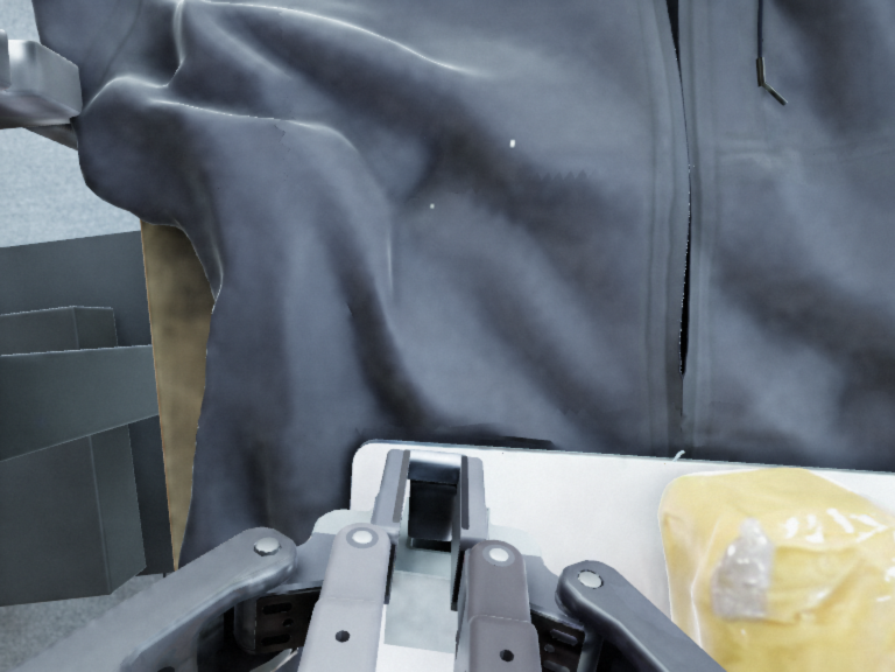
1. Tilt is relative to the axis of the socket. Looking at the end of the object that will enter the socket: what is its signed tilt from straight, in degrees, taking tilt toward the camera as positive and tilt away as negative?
2°

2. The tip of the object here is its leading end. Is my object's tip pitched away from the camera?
No.

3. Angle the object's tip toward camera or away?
away

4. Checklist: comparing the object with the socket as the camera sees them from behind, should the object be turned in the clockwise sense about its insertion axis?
Yes

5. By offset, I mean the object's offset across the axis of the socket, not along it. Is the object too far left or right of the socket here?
left

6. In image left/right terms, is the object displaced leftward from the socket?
Yes
